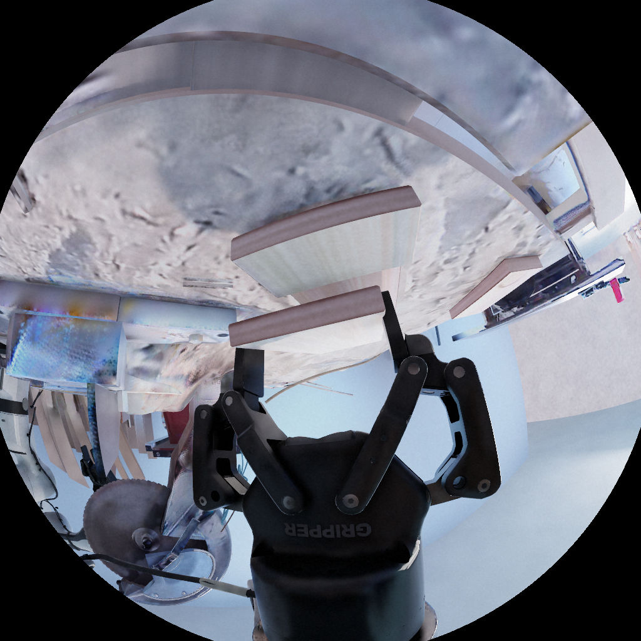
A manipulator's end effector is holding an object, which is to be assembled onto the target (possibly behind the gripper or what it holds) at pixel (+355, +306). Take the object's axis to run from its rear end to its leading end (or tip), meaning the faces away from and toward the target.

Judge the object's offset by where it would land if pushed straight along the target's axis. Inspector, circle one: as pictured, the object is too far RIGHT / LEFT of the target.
Left

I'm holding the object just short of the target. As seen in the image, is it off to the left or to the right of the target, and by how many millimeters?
To the left, 21.2 mm

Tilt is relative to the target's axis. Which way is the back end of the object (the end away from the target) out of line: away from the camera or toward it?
Away from the camera

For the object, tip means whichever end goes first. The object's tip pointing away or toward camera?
toward

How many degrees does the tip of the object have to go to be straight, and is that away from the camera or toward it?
6°, away from the camera
